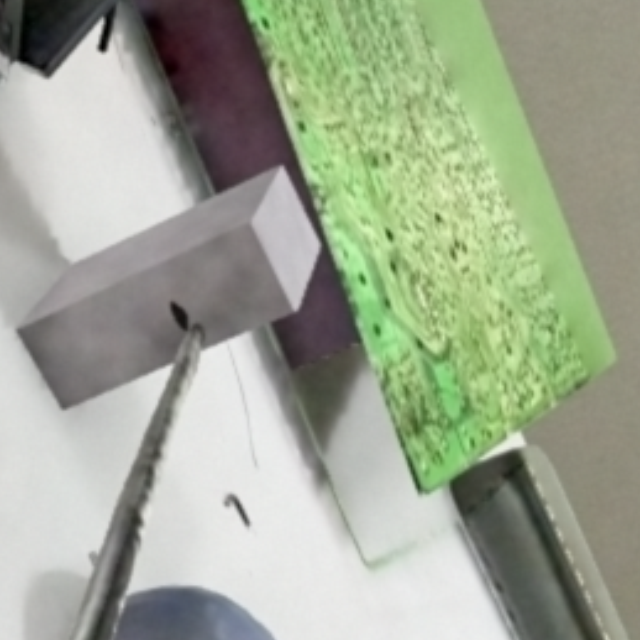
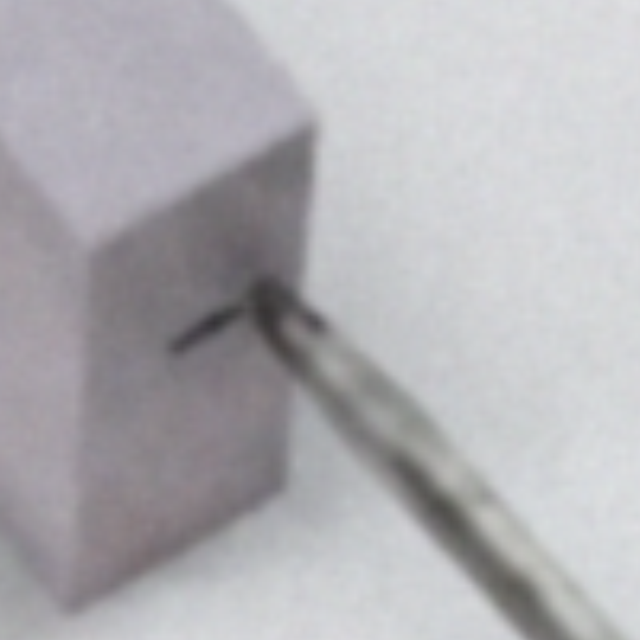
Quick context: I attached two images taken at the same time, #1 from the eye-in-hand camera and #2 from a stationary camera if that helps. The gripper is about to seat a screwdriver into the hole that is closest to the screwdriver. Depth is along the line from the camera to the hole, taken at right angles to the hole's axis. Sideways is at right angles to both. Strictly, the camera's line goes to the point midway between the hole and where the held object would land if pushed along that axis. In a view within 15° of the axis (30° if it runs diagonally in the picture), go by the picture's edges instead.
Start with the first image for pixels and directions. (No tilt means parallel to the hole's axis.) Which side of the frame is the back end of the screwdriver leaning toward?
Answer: Right
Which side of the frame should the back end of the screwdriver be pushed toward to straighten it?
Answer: Left
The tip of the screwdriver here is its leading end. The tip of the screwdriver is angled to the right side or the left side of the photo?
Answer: It is angled to the left side.
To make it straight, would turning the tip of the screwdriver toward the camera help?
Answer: No
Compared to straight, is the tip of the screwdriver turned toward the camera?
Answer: Yes
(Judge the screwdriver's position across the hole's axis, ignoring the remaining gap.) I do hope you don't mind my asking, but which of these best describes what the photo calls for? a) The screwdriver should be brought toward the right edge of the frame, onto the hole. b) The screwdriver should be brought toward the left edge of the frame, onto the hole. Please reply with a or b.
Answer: b
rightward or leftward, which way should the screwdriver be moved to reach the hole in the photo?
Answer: leftward
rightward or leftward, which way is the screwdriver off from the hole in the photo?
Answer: rightward
